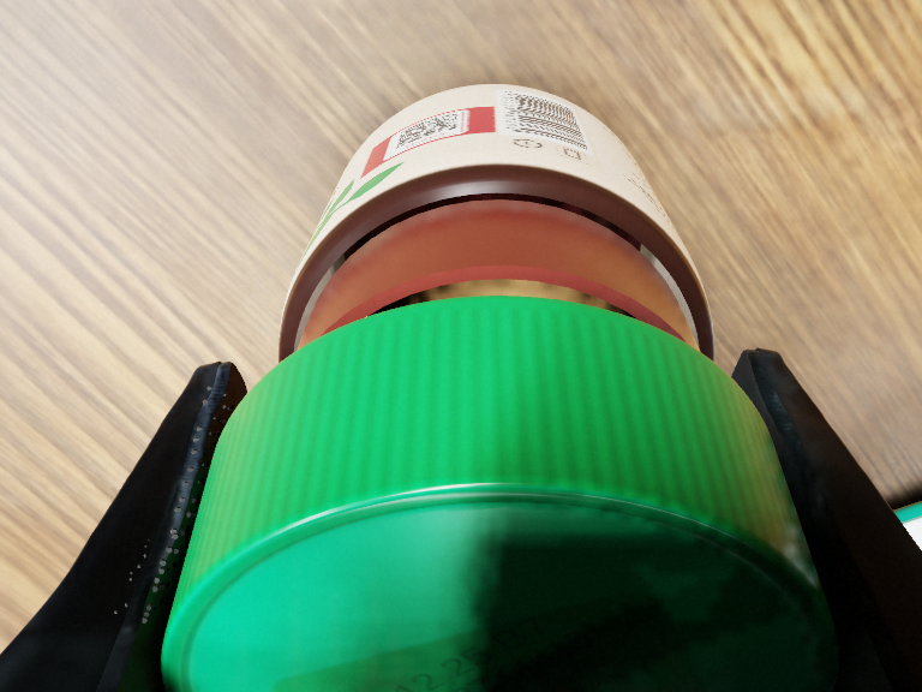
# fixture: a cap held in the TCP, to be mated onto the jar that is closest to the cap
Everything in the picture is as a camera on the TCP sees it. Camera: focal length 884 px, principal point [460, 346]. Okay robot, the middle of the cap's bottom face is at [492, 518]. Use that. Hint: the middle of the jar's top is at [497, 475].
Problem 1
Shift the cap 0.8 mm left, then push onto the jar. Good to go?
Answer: No. That move goes the wrong way. Swing the cap's tail end 11 degrees toward the camera, pivoting on its leading end. Move the cap 0.8 mm right. Then push it straight on.

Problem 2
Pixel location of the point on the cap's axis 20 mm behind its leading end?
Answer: [496, 669]

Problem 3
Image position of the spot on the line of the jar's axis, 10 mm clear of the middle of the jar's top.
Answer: [499, 526]

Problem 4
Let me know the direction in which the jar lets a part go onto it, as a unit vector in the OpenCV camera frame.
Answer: [0.02, -0.49, 0.87]

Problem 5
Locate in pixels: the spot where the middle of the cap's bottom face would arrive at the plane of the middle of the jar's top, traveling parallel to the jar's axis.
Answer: [491, 479]
